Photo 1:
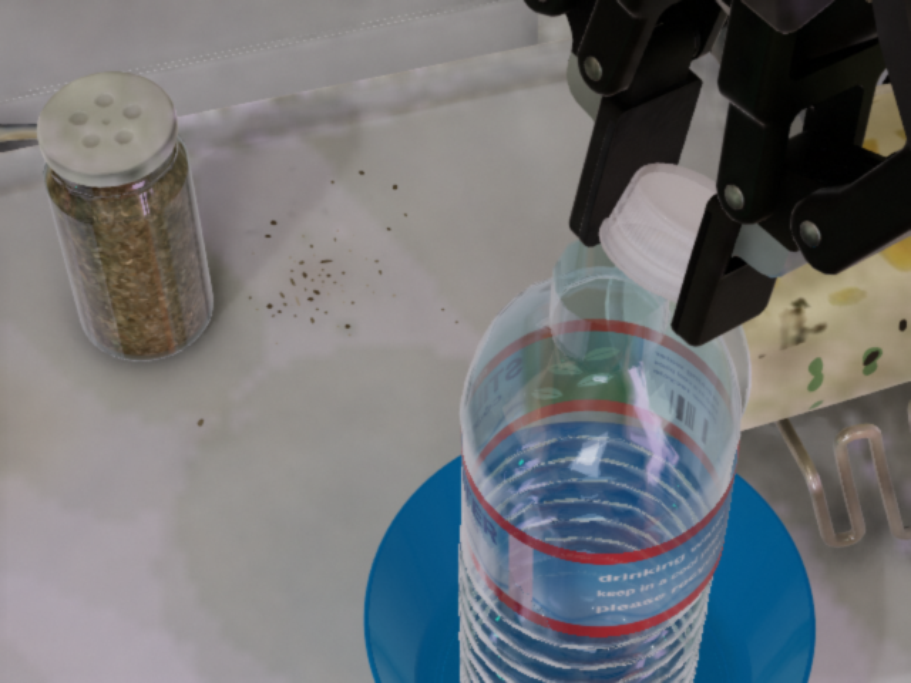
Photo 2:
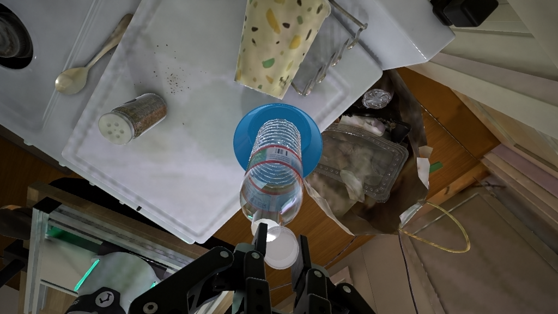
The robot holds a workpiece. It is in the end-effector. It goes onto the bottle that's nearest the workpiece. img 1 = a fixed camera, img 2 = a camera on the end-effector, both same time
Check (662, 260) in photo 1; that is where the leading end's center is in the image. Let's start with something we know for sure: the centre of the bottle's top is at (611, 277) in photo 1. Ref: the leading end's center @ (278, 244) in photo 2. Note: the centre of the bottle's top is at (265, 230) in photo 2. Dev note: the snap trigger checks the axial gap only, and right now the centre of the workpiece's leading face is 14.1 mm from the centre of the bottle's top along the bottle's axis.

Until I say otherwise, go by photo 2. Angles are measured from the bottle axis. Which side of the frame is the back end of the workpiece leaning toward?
Right

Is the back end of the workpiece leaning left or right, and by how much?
Right, 7°

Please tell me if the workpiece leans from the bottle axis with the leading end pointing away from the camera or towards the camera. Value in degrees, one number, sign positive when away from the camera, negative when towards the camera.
31

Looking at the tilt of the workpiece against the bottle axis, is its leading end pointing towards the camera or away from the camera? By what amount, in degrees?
Away, 31°
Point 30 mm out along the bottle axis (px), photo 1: (617, 185)
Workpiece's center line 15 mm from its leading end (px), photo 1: (697, 201)
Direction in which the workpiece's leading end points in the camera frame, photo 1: [-0.40, 0.75, 0.52]
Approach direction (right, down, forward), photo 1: [0.02, 0.58, 0.82]
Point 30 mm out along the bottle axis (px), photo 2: (261, 260)
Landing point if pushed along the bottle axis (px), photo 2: (279, 231)
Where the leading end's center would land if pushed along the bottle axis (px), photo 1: (658, 302)

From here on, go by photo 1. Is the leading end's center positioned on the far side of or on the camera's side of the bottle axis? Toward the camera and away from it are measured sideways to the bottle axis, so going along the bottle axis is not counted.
Camera's side

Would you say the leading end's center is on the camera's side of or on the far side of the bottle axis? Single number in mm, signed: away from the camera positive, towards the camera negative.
-5.4

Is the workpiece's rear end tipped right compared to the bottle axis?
Yes

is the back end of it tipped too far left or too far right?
right
